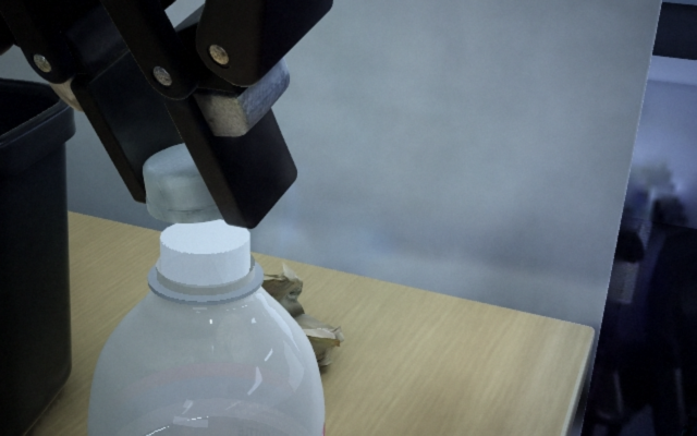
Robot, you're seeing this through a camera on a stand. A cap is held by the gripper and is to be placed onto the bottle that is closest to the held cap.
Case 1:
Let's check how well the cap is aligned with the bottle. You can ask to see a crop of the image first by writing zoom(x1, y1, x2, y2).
zoom(130, 130, 310, 310)
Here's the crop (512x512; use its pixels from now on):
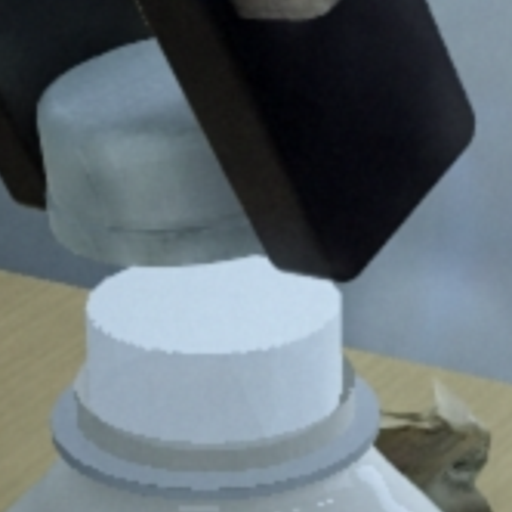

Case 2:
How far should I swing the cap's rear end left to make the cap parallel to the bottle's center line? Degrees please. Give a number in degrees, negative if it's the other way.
-8

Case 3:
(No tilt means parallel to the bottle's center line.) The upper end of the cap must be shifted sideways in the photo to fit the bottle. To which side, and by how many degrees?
Right, 8°

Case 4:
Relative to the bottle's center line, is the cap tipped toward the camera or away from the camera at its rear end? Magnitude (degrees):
0°

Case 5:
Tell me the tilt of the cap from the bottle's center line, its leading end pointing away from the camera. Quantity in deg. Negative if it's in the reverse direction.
0

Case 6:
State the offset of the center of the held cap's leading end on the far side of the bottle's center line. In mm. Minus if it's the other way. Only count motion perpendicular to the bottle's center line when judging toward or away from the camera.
1.8

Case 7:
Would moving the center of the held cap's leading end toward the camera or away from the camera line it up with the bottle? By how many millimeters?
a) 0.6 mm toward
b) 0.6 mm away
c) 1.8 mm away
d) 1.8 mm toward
d
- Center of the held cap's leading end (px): (214, 200)
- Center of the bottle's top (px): (215, 300)
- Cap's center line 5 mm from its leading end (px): (205, 146)
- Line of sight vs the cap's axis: 68°
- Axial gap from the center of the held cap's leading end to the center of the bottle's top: 8.7 mm
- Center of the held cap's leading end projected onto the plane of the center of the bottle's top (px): (215, 292)
